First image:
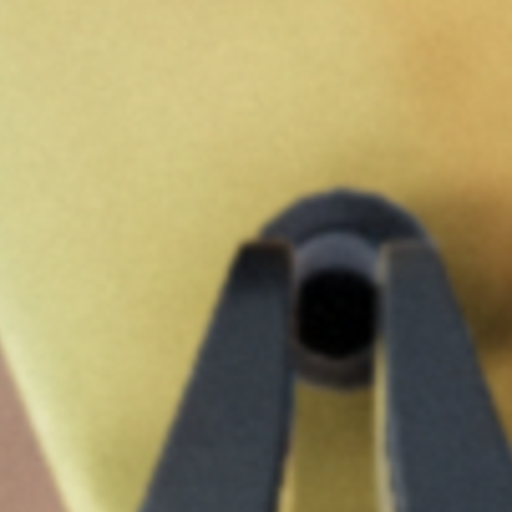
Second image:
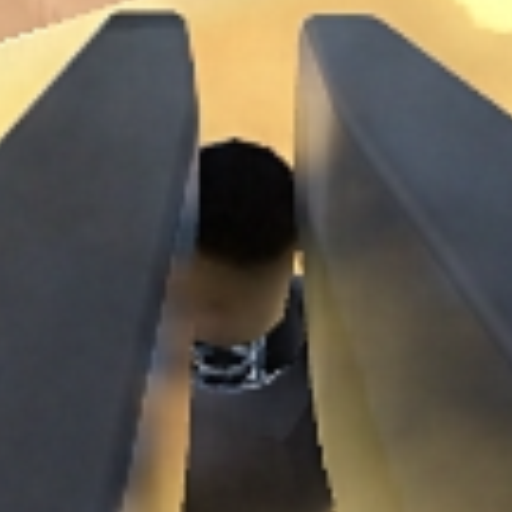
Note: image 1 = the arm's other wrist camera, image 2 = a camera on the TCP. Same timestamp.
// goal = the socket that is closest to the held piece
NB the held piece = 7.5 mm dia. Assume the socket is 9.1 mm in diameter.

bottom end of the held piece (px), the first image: [336, 276]
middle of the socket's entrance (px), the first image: [338, 282]
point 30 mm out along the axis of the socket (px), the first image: [308, 241]
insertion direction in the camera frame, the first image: [0.08, 0.10, 0.99]
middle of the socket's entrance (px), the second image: [225, 323]
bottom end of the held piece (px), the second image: [223, 287]
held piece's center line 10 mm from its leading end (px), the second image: [235, 219]
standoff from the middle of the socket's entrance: 3.0 mm
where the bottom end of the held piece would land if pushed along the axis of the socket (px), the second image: [224, 320]
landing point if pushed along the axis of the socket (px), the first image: [338, 279]
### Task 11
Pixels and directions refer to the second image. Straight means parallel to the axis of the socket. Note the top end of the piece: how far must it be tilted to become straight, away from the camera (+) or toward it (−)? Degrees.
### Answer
19°
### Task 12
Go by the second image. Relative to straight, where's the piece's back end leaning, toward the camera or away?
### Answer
It's leaning toward the camera.
